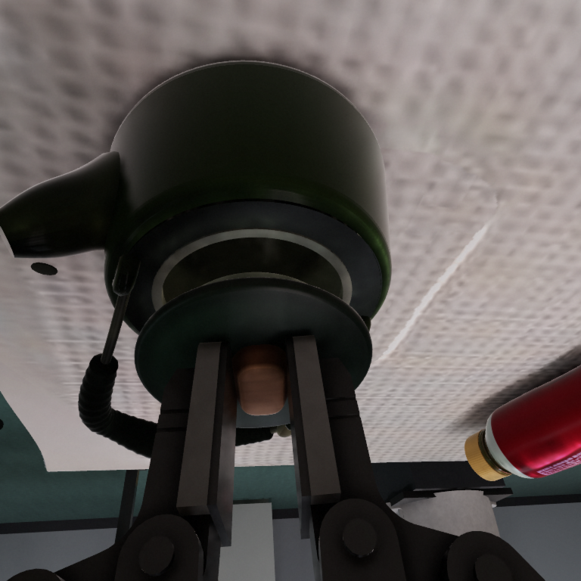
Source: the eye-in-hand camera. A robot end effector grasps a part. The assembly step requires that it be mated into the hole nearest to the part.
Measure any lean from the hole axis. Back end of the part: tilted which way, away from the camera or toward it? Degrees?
Toward the camera, 7°
